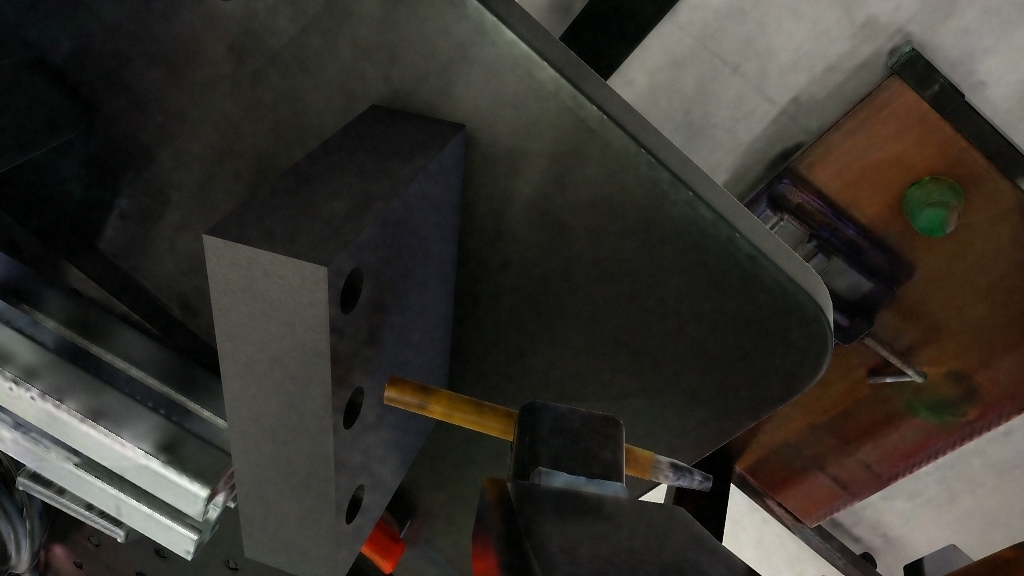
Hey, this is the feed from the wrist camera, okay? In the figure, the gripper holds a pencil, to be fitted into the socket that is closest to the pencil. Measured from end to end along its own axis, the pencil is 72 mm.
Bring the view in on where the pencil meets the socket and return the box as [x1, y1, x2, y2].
[310, 250, 530, 470]
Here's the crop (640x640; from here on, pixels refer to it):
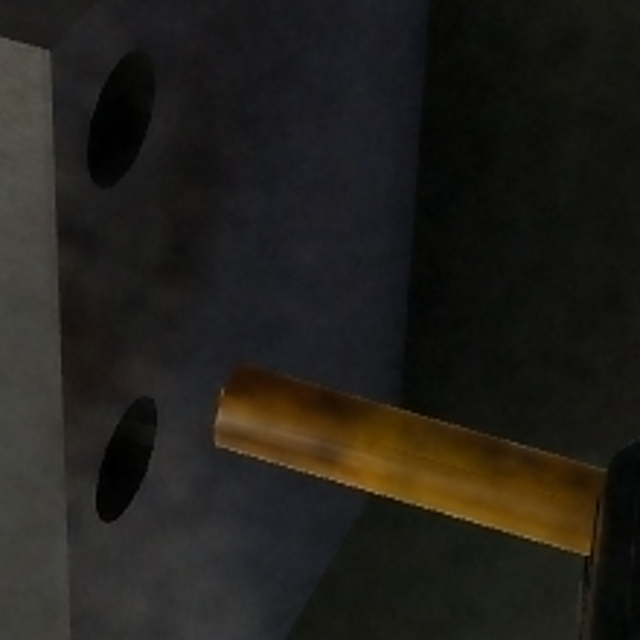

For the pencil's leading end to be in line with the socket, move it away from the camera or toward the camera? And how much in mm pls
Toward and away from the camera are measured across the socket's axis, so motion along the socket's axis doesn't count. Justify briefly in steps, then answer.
Leading end at (216, 400), socket at (127, 459)
Gap along the axis ≈ 6.4 mm
Pushed straight in, it lands at (139, 377)
Its miss has a component of 14.0 px toward the camera
Scale that way ≈ 4.52 px/mm
Offset = 14.0 / 4.52 = 3.1 mm
So: 3.1 mm away

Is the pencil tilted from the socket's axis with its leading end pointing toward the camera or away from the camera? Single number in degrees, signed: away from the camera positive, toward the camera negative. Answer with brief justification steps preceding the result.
Leading end at (216, 400)
20 mm back along its center line: (472, 475)
If it were straight, that would be at (467, 475)
The difference has a component of 6.7 px away from the camera
At about 2.82 px/mm, that's 6.7 / 2.82 = 2.4 mm
Its back end leans asin(2.4 / 20) = 7° that way, so its leading end points toward the camera
So: -7

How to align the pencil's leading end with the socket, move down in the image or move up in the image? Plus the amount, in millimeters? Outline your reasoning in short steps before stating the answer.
Leading end at (216, 400), socket at (127, 459)
Gap along the axis ≈ 6.4 mm
Pushed straight in, it lands at (139, 377)
Its miss has a component of 81.8 px up in the image
Scale that way ≈ 13.41 px/mm
Offset = 81.8 / 13.41 = 6.1 mm
So: 6.1 mm down

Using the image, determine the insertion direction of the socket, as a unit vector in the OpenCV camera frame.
[-0.95, -0.25, 0.20]

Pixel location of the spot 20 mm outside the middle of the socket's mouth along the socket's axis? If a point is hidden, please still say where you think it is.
(371, 533)
